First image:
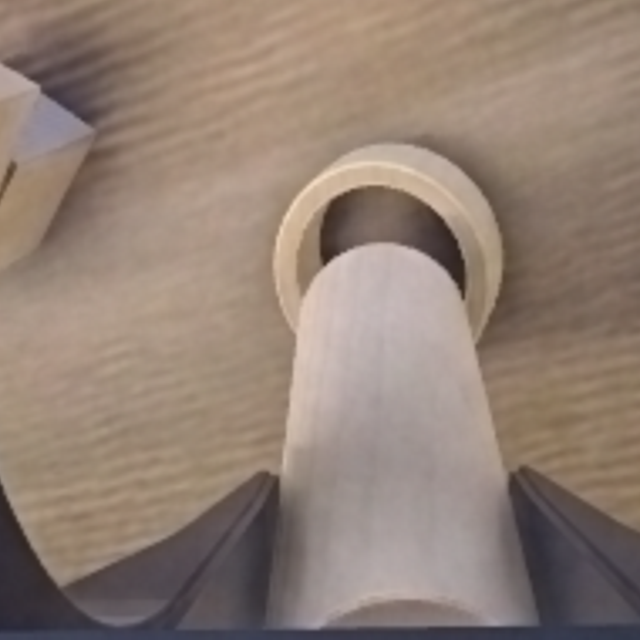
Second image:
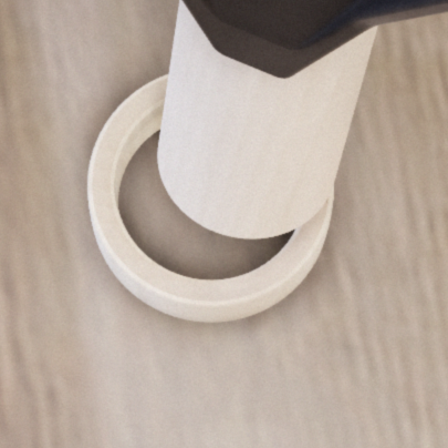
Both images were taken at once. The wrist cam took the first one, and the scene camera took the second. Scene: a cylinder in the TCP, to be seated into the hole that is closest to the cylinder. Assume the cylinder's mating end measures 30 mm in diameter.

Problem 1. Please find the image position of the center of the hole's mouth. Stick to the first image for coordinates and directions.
(378, 275)

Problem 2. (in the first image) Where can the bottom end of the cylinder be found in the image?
(383, 327)

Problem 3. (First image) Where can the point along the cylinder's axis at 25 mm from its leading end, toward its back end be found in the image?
(387, 399)

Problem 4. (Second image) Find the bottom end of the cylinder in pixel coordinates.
(247, 159)

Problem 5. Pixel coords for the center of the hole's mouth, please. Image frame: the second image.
(210, 184)

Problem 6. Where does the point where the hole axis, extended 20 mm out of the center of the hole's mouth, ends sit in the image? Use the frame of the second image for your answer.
(210, 154)

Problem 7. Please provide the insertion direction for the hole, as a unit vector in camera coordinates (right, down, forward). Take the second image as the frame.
[0.05, 0.24, 0.97]

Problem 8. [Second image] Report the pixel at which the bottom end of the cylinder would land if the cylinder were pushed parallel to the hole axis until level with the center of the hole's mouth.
(245, 173)

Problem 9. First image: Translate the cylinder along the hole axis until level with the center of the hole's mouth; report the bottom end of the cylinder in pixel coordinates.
(395, 307)

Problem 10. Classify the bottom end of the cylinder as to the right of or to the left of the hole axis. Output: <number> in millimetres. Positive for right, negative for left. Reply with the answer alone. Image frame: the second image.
6

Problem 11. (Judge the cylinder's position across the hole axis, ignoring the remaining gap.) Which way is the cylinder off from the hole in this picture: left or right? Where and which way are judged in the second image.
right

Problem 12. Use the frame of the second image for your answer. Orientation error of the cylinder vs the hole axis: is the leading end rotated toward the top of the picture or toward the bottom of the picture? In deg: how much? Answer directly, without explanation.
15 degrees down

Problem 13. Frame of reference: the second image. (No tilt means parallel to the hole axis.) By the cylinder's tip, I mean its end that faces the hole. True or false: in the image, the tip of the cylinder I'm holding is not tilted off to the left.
False

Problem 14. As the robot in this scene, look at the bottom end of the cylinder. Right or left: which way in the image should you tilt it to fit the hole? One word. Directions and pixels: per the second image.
right

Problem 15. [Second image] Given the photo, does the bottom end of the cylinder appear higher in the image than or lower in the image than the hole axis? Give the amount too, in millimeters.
2 mm higher

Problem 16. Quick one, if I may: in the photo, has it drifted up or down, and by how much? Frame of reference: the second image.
Up, 2 mm
